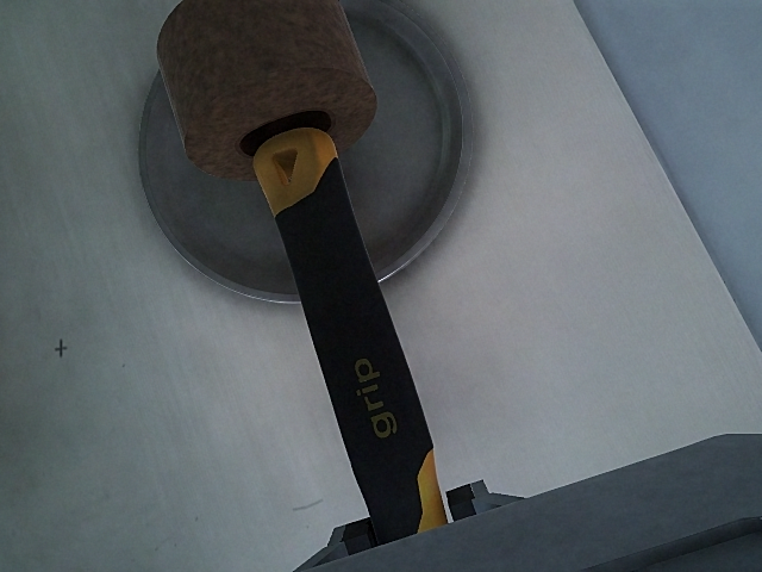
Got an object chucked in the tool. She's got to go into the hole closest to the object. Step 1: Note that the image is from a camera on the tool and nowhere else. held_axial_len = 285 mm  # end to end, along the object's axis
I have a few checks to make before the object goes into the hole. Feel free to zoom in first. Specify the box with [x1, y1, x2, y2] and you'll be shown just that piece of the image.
[100, 0, 550, 450]
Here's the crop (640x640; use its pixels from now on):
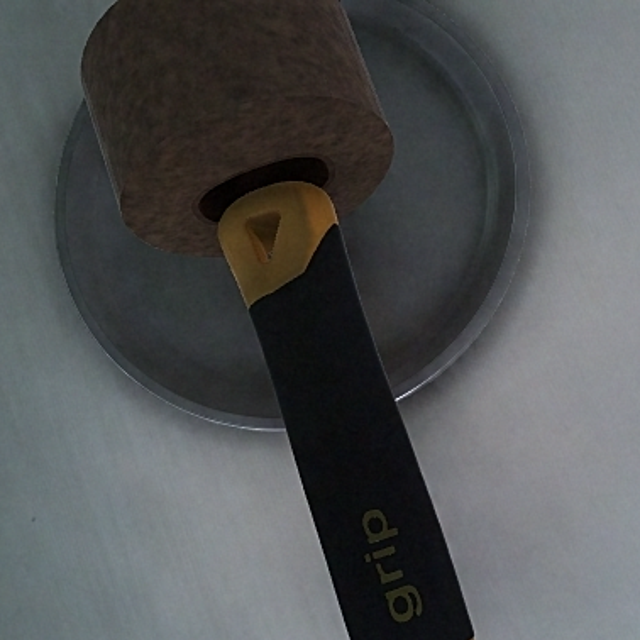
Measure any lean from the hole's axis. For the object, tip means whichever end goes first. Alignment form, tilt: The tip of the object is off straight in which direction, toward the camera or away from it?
The tip is off straight by 7° away from the camera.
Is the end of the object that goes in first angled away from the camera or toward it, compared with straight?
away
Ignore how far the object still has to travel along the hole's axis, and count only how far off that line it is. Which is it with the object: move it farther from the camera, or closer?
Move it closer to the camera, 5.0 mm.
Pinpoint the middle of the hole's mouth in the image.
(265, 191)
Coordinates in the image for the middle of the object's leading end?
(269, 201)
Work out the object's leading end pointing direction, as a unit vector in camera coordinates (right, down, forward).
[-0.31, -0.92, 0.25]
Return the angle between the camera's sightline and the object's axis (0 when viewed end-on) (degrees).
56 deg
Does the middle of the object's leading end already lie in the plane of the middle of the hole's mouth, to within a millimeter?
Yes
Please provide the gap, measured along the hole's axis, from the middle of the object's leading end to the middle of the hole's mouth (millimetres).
0.8 mm
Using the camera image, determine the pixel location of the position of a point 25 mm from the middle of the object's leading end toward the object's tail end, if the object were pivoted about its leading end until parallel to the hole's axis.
(294, 273)
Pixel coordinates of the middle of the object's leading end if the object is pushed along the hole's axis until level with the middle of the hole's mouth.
(268, 199)
